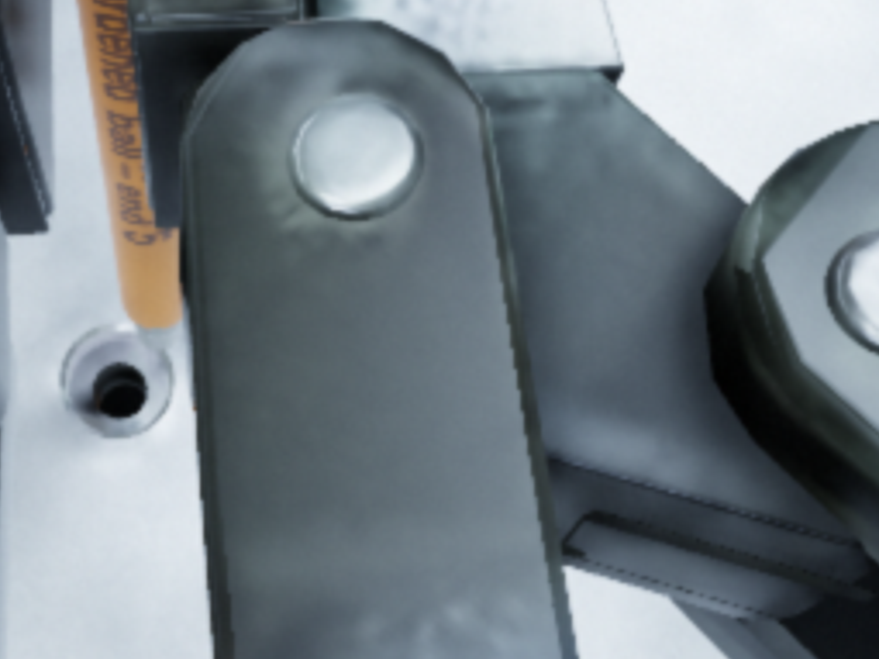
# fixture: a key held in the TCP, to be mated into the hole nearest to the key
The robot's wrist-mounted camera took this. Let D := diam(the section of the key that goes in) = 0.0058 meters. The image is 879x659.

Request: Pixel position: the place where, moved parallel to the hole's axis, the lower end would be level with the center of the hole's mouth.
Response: [161, 338]
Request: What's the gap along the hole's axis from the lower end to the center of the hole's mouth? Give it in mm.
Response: Unclear from nearly end-on: probably 0 to 19 mm. A look from the side would settle it.
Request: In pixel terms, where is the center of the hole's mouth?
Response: [117, 380]
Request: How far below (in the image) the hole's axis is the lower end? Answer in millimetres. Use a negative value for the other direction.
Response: -4.7
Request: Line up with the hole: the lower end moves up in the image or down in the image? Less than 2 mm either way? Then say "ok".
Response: Down
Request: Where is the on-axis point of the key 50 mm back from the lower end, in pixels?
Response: [139, 134]
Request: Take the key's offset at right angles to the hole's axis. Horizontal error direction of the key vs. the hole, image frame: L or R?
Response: R
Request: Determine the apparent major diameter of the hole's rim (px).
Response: 106 px
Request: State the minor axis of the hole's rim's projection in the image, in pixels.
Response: 104 px
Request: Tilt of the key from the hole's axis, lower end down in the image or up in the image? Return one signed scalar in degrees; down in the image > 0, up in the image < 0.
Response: 8.0
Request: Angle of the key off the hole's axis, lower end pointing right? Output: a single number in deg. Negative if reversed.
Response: 0.6
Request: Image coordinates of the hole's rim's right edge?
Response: [169, 380]
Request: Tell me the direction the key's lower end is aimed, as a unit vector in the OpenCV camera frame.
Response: [0.04, 0.47, 0.88]
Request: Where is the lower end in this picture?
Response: [160, 332]
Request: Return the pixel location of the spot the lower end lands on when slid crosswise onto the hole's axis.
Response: [115, 375]
